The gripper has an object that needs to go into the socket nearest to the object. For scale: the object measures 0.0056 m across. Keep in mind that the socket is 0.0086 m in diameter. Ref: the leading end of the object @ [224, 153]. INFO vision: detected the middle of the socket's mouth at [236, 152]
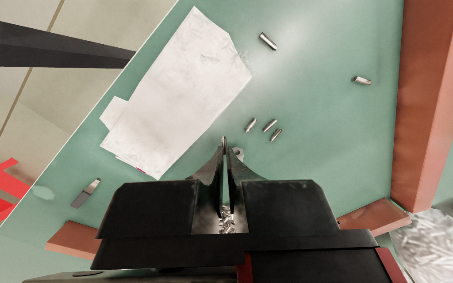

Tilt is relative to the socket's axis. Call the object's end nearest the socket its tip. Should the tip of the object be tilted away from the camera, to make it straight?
Yes
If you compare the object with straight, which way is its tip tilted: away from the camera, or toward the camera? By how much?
Toward the camera, 14 degrees
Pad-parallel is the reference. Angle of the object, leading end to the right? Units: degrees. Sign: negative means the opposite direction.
0
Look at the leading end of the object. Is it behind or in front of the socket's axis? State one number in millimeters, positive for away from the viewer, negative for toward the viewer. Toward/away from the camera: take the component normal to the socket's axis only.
-11.9
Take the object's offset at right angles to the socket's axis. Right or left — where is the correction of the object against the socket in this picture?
Right
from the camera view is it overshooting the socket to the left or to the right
to the left
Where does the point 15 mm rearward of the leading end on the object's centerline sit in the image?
[224, 141]
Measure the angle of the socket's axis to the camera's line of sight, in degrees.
41
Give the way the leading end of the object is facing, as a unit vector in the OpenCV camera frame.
[0.02, 0.86, 0.50]
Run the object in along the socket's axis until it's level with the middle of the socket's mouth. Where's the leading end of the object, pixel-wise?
[224, 159]
